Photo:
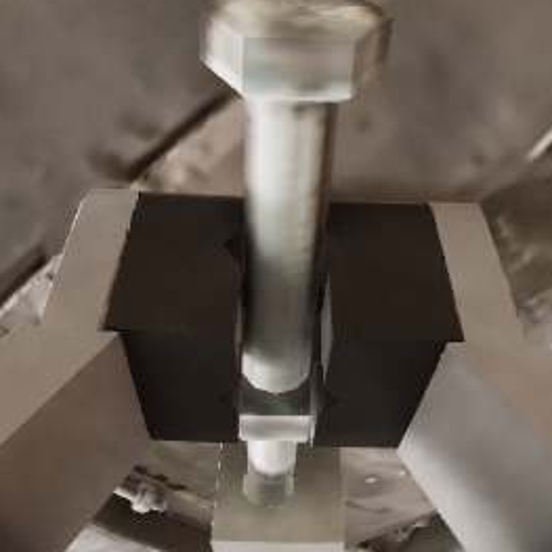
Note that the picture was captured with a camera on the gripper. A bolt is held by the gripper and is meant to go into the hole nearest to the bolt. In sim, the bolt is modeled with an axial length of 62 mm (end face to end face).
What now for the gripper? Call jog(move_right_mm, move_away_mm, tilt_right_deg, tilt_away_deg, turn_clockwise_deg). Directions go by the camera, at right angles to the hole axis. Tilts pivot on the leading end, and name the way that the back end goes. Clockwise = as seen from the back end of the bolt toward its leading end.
jog(-0.5, -0.8, -4, 0, 0)
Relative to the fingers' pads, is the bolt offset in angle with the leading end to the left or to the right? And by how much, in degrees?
0°
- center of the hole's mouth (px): (268, 485)
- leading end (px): (270, 467)
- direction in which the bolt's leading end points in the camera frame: [-0.02, 0.83, 0.56]
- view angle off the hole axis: 27°
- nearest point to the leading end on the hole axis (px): (267, 473)
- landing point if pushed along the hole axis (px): (271, 479)
